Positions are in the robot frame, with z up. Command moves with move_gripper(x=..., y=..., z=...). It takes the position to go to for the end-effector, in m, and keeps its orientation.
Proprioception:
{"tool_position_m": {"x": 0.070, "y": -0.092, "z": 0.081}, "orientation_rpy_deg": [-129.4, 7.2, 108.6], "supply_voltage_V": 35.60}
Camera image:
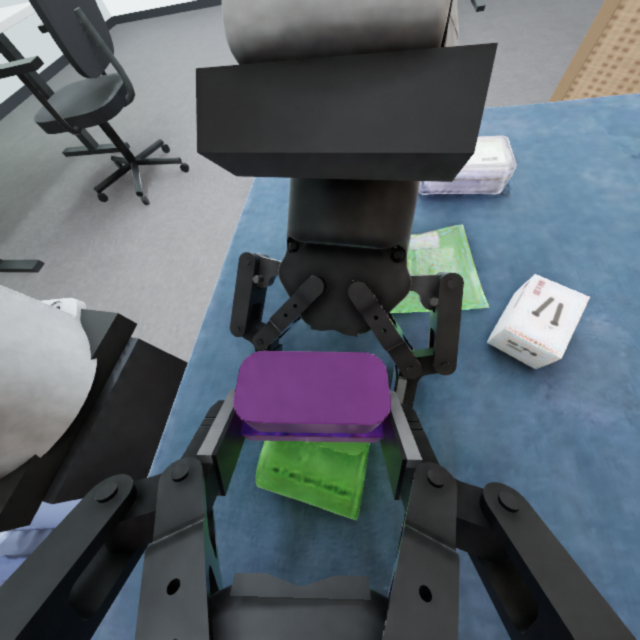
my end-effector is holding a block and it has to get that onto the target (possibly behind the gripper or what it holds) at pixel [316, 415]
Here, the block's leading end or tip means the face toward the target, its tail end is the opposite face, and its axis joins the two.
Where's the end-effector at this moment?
{"x": 0.070, "y": -0.092, "z": 0.081}
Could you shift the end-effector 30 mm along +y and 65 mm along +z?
move_gripper(x=0.070, y=-0.062, z=0.146)
